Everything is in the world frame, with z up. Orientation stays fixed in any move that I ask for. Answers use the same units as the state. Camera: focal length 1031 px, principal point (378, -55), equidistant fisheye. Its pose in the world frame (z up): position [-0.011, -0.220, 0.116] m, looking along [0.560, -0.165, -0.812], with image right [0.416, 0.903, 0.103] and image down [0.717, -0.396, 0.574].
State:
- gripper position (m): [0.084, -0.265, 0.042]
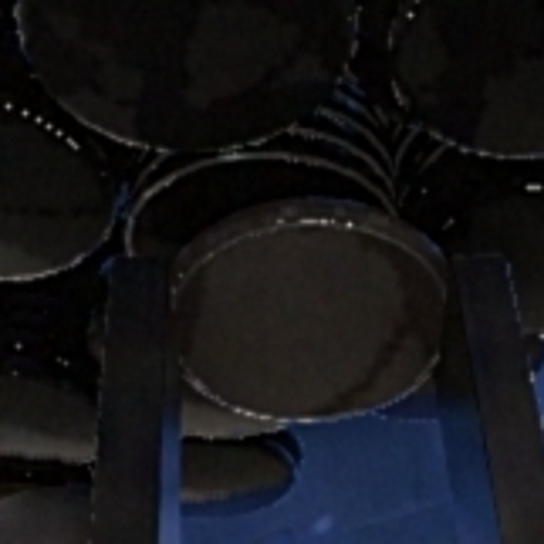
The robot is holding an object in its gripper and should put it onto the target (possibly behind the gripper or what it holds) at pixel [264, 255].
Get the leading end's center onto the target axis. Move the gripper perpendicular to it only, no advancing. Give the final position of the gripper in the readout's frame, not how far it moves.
[0.082, -0.270, 0.042]
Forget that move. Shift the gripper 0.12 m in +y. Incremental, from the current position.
[0.000, 0.120, 0.000]
